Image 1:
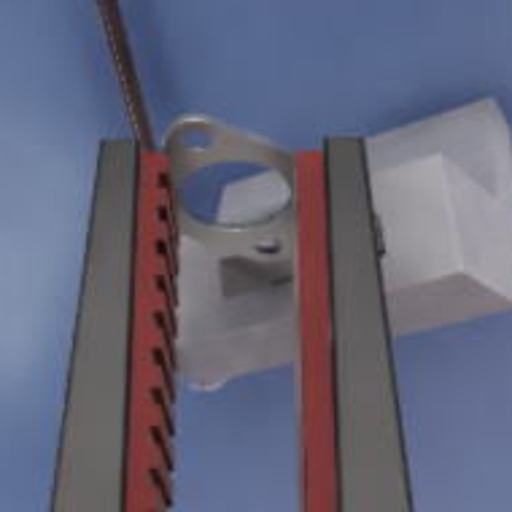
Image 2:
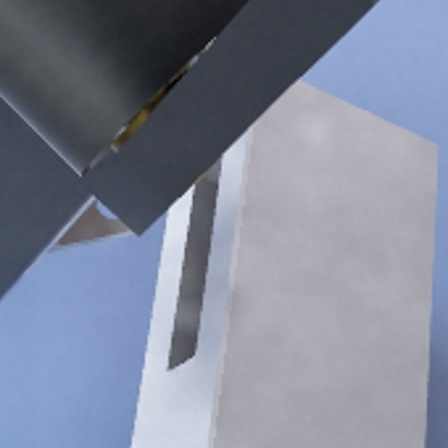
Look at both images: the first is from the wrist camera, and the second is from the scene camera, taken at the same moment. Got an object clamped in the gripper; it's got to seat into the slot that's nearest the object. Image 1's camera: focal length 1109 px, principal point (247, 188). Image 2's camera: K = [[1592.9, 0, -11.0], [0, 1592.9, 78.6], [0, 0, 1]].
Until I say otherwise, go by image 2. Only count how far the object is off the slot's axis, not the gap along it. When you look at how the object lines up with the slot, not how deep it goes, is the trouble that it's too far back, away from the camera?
No
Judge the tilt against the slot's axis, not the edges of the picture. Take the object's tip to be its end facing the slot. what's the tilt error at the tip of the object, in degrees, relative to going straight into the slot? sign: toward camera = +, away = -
+19.6°
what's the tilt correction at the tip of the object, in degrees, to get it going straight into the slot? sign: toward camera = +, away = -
-19.6°
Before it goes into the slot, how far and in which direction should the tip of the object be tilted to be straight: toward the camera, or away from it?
19.6° away from the camera
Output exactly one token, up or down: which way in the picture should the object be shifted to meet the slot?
down
